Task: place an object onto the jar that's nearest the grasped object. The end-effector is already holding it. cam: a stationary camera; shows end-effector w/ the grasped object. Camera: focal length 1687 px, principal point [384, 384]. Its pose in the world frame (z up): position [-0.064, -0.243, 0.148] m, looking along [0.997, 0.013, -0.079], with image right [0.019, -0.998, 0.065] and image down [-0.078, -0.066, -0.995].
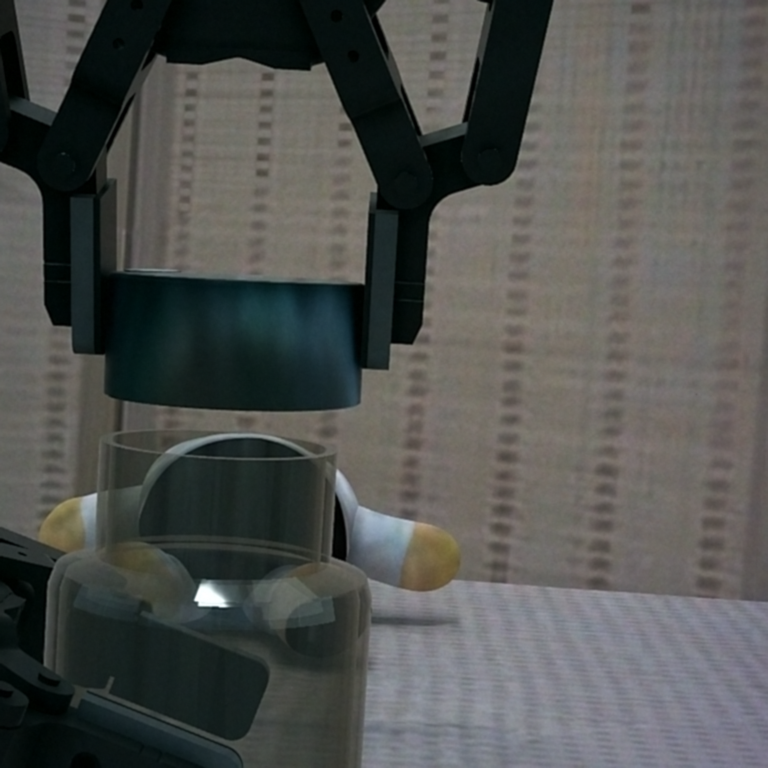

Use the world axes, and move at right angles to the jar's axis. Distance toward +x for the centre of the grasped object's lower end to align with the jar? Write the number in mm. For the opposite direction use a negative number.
-0.8
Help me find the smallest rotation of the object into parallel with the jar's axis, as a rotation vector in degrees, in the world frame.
[1, 0, 0]
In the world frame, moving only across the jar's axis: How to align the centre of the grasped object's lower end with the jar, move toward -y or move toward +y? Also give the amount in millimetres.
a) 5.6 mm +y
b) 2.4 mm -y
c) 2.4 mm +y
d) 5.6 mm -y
c
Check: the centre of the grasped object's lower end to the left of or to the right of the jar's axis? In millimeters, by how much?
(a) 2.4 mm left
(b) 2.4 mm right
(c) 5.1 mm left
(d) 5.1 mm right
b
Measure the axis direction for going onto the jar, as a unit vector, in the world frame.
[0.00, 0.00, -1.00]
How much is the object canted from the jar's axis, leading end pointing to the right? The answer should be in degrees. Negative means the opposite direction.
1
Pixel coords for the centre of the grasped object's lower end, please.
[233, 398]
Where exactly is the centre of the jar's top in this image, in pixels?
[219, 443]
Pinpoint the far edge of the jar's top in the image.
[220, 430]
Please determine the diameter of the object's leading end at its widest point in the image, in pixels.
257 px
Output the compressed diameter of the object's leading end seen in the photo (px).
24 px
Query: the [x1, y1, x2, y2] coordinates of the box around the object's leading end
[103, 385, 360, 411]
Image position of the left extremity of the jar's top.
[99, 436]
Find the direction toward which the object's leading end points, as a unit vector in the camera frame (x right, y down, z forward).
[-0.05, 1.00, 0.08]
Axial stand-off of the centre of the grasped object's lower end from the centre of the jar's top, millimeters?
10.7 mm
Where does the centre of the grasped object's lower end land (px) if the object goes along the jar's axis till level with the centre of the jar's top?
[230, 443]
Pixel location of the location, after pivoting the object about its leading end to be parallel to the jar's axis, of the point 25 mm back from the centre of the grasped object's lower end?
[239, 291]
